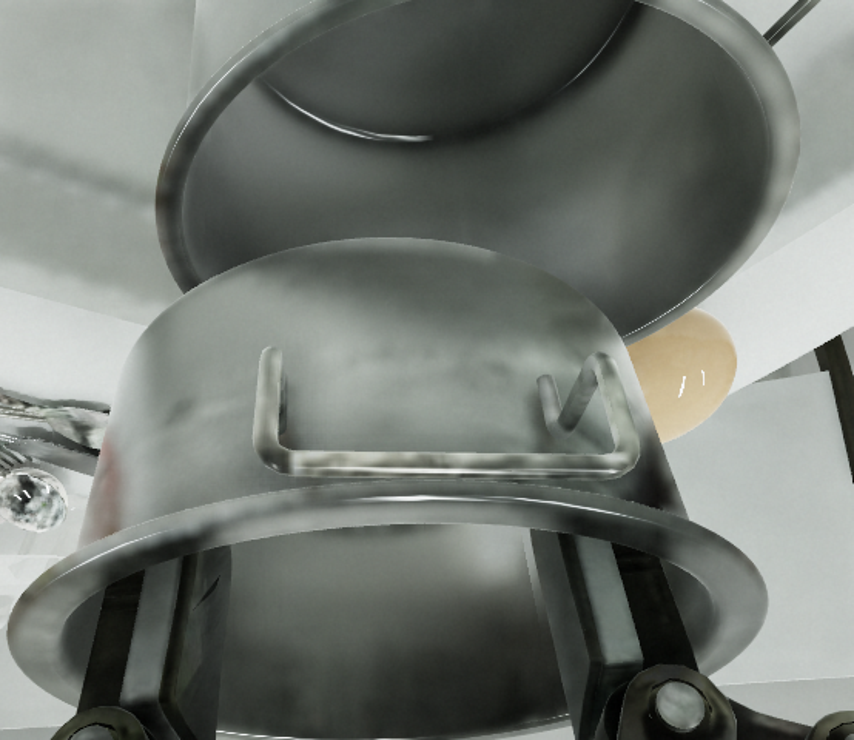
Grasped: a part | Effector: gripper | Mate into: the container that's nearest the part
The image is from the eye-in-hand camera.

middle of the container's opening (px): [468, 244]
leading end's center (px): [373, 404]
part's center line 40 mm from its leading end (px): [385, 632]
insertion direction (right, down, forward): [-0.05, -0.86, 0.50]
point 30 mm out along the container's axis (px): [493, 414]
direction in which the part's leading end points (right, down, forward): [-0.03, -0.80, 0.60]
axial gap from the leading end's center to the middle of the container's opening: 14.7 mm
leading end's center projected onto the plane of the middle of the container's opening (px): [369, 333]
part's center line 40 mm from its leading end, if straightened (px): [388, 641]
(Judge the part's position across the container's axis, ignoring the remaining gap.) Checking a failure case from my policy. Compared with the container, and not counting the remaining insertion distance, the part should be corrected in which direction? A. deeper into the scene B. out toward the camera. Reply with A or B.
B
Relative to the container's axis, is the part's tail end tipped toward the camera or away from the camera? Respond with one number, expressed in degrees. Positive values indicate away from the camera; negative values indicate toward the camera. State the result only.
-6.7
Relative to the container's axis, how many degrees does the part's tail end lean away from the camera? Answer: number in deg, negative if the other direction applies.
-6.7
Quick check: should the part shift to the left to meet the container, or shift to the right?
It should shift to the right.
